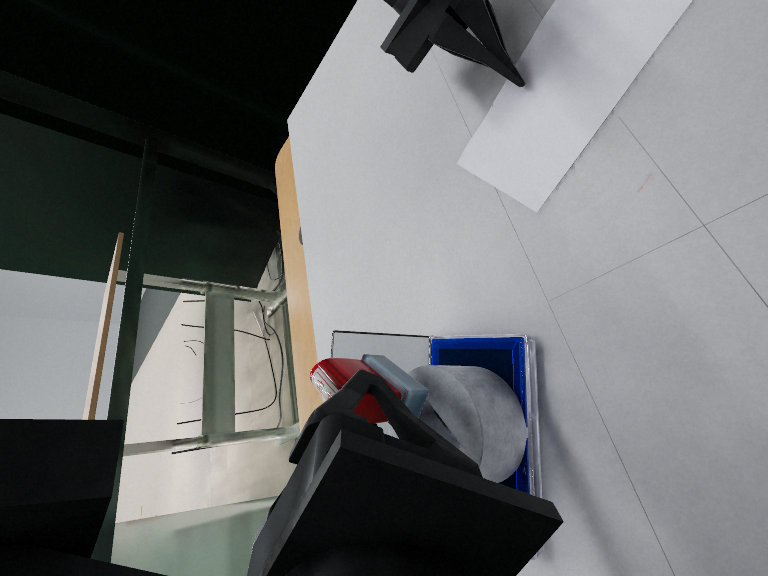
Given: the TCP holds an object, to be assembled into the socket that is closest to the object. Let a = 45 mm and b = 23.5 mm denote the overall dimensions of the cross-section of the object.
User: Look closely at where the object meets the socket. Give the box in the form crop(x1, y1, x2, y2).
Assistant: crop(270, 220, 550, 500)
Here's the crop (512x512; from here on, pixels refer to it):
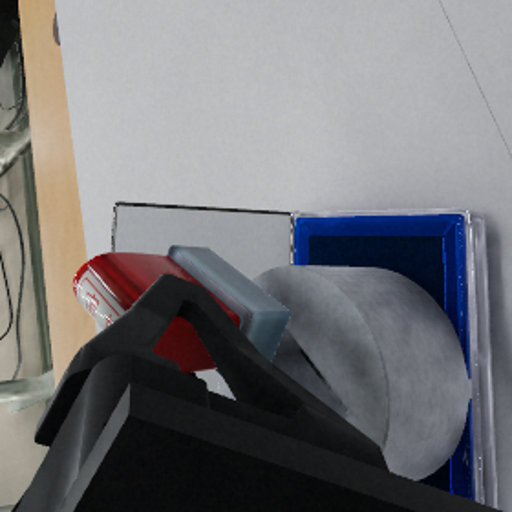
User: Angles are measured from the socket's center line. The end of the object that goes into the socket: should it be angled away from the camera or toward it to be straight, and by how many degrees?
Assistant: Toward the camera, 3°
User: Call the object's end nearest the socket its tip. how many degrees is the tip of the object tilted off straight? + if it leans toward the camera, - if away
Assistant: -3°
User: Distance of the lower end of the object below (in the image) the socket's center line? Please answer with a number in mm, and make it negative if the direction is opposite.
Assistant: -26
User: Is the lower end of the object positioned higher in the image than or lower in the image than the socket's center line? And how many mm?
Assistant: Higher, 26 mm
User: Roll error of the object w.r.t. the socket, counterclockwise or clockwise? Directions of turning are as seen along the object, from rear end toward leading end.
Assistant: Counterclockwise
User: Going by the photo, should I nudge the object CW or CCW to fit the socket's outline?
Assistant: Nudge it 14° CW.
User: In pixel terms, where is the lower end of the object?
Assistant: (234, 307)
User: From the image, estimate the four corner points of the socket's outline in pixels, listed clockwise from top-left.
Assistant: (272, 309), (350, 412), (312, 462), (242, 356)
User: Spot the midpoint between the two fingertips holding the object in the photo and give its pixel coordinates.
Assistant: (171, 313)
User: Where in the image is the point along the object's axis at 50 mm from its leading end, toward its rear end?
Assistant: (113, 310)
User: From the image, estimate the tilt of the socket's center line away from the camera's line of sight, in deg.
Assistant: 43 deg
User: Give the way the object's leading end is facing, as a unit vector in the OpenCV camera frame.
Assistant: [0.73, 0.17, 0.66]
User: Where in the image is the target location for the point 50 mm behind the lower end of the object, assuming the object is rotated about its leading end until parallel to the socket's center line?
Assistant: (109, 311)
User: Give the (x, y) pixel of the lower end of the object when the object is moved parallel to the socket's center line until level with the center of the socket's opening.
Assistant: (284, 306)
